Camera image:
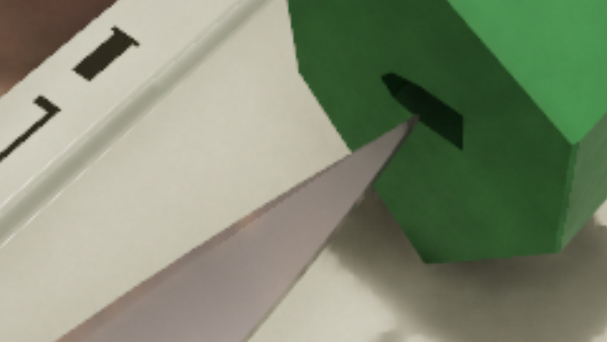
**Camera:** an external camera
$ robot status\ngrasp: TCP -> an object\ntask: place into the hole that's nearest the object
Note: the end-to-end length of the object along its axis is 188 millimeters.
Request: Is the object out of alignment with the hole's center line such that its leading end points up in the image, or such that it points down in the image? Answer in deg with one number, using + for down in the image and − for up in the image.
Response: 3
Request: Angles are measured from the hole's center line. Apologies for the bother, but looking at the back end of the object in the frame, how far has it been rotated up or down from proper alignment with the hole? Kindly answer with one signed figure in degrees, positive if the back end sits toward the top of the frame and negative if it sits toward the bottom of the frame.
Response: +3°
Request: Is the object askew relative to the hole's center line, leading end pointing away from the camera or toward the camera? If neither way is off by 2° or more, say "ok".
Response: Away
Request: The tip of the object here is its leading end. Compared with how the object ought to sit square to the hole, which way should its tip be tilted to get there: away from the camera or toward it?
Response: Toward it
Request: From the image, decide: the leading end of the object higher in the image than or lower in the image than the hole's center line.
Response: Lower
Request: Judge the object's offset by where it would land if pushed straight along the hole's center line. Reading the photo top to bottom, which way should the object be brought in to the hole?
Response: Toward the top
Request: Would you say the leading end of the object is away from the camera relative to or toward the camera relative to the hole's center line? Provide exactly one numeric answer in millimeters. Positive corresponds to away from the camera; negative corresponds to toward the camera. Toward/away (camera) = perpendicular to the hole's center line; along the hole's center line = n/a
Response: 0.8
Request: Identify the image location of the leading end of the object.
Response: (417, 117)
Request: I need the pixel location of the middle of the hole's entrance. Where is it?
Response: (421, 105)
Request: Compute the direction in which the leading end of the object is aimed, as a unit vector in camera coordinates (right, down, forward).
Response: [0.61, -0.63, 0.49]
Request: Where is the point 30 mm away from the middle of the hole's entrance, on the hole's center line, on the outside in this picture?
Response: (200, 318)
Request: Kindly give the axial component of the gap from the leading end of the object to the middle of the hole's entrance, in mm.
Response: 0.9 mm
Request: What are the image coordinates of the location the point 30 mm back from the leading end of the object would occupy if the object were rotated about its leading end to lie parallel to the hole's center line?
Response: (197, 331)
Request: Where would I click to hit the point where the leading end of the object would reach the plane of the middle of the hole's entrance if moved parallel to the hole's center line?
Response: (423, 112)
